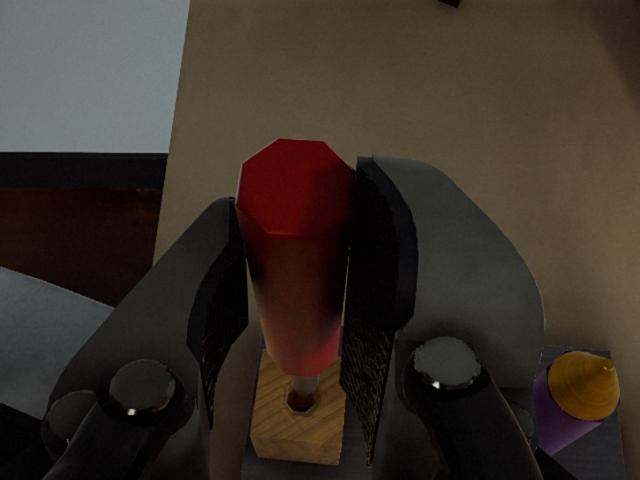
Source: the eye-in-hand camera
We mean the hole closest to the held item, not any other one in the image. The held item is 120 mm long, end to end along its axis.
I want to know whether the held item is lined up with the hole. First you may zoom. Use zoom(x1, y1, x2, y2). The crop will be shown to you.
zoom(260, 310, 370, 420)
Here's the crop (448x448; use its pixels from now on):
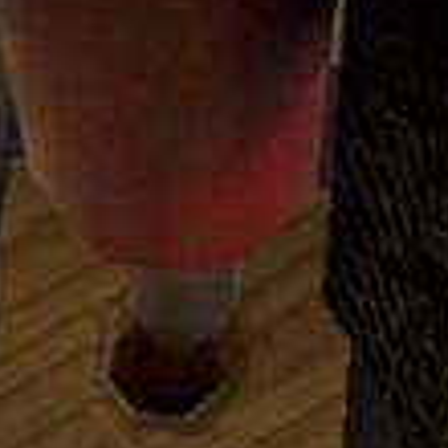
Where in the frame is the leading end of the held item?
(185, 291)
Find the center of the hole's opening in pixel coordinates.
(165, 346)
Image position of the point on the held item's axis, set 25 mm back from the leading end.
(181, 200)
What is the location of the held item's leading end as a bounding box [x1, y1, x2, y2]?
[130, 237, 240, 346]
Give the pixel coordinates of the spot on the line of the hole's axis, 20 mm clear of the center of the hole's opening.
(161, 272)
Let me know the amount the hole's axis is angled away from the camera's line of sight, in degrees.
16 degrees
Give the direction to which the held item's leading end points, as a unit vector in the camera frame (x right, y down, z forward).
[-0.01, 0.44, 0.90]
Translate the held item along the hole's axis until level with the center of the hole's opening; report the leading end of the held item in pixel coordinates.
(187, 345)
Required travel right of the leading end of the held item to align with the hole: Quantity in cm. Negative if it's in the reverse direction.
-0.18
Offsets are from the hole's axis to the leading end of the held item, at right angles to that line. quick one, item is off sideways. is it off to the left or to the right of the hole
to the right
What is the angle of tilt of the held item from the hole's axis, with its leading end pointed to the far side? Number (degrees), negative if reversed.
3
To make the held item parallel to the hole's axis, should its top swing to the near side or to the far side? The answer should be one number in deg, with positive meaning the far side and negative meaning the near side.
3
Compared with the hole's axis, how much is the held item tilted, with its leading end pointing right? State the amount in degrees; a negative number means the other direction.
0
